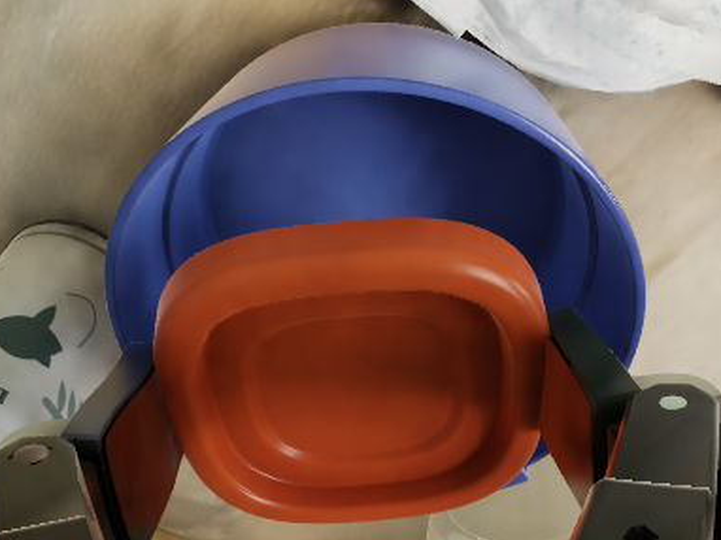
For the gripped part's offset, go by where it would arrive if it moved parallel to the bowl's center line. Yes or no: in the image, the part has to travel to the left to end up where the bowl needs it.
No

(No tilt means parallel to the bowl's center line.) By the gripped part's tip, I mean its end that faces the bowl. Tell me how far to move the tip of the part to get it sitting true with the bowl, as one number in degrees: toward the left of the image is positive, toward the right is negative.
-6°
